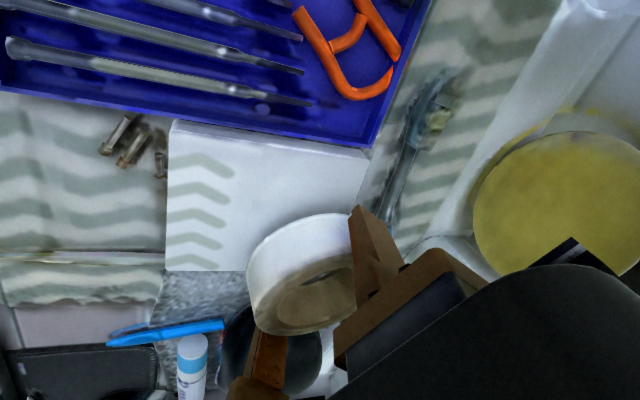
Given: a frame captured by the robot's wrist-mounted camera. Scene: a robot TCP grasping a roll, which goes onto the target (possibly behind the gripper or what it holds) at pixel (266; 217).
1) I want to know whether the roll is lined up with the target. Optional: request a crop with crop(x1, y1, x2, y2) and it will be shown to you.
crop(150, 10, 540, 400)
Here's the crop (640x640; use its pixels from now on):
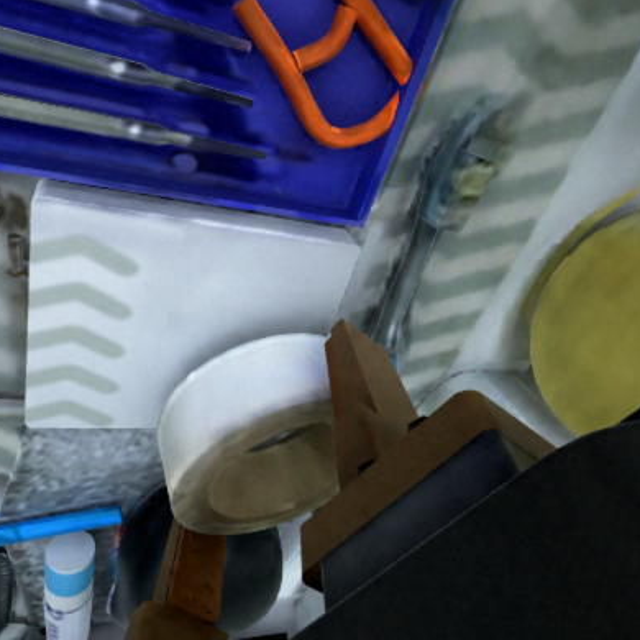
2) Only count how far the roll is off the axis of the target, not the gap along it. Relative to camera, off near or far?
Far
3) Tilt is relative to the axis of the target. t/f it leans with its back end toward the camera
false
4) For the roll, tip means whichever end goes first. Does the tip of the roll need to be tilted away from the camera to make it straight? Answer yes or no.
yes
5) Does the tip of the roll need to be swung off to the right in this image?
Yes.
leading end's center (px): [261, 408]
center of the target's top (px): [191, 339]
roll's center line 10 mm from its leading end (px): [274, 441]
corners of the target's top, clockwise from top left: [28, 194], [365, 246], [291, 430], [23, 430]
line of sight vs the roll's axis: 56.9 degrees
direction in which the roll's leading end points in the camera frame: [-0.33, -0.66, 0.67]
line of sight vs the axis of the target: 37.7 degrees
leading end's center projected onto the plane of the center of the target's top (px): [250, 372]
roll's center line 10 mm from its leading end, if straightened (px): [271, 438]
